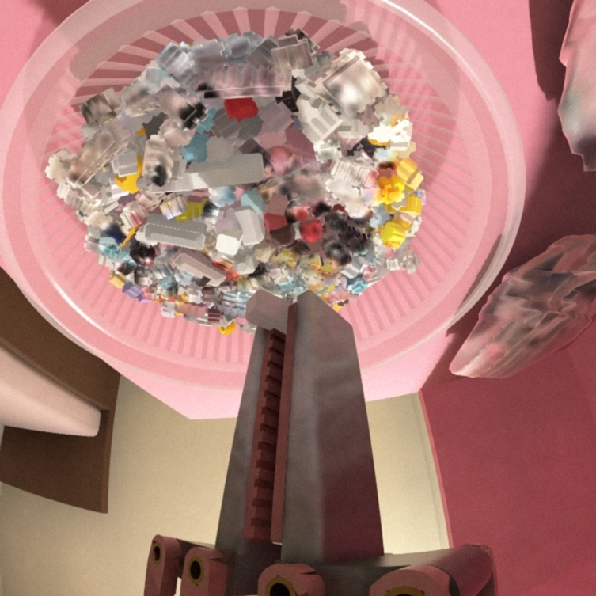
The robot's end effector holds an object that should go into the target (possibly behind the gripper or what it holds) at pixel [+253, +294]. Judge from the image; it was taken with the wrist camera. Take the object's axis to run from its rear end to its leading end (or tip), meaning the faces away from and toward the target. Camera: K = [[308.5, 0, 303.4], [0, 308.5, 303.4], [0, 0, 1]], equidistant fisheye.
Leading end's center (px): (282, 307)
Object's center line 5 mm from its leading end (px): (282, 322)
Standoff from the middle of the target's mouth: 4.3 mm
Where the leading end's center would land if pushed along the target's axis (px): (282, 295)
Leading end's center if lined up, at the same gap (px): (253, 307)
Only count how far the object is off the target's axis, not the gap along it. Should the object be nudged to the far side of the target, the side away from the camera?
No
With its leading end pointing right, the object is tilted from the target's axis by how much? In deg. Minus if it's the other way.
+4
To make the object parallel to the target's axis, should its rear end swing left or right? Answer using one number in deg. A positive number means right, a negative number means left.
+4
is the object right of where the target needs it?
yes
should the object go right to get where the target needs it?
no
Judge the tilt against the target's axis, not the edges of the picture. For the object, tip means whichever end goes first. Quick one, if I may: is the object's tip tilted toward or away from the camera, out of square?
Away
